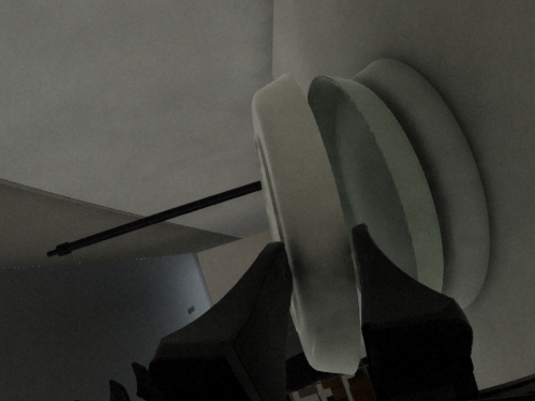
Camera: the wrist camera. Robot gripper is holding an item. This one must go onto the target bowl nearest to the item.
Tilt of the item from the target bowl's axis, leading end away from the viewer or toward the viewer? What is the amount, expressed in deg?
1° away
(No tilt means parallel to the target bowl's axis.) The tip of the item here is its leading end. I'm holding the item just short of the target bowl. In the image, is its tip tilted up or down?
Down
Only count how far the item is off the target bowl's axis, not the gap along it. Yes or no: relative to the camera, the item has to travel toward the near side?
No
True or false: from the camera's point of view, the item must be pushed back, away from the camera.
True
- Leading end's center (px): (311, 226)
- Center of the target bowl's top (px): (351, 211)
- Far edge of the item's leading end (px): (296, 230)
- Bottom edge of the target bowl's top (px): (391, 336)
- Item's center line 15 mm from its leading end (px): (287, 231)
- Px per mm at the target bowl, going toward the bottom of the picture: 1.5
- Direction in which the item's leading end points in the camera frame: [0.97, -0.20, 0.14]
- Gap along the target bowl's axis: 31.4 mm
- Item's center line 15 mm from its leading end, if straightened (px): (287, 233)
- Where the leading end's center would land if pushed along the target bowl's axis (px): (358, 210)
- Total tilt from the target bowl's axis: 6°
